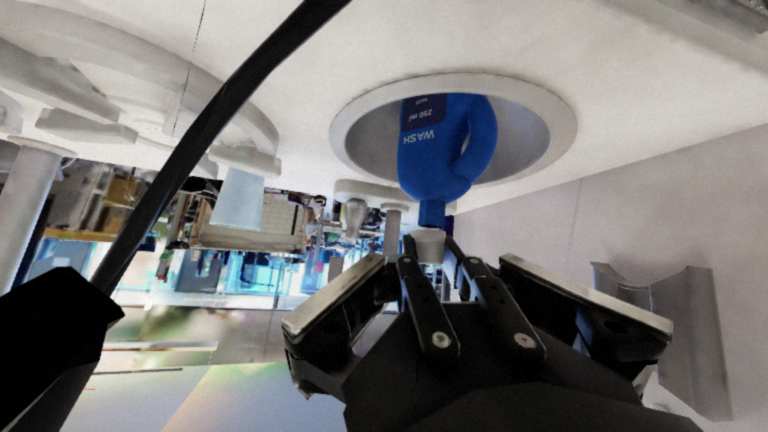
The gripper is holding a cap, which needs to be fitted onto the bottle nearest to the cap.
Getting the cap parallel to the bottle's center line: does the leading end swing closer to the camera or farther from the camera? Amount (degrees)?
0 deg
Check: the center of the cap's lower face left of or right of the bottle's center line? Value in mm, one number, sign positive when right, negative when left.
-2.1
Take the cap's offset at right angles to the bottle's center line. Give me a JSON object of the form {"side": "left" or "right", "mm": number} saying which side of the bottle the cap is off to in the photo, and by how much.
{"side": "left", "mm": 2.1}
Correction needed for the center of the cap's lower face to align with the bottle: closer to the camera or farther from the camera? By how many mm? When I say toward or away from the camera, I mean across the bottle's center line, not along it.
Unclear from this view: probably between 11.0 mm closer and 10.0 mm farther. I'd look again from closer, or from another side.
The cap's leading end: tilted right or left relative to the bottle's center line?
left
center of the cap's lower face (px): (427, 231)
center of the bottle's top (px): (430, 226)
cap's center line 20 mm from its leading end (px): (427, 259)
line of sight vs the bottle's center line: 81 deg
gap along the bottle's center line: 4.4 mm
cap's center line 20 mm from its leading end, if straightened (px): (425, 259)
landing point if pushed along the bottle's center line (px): (428, 225)
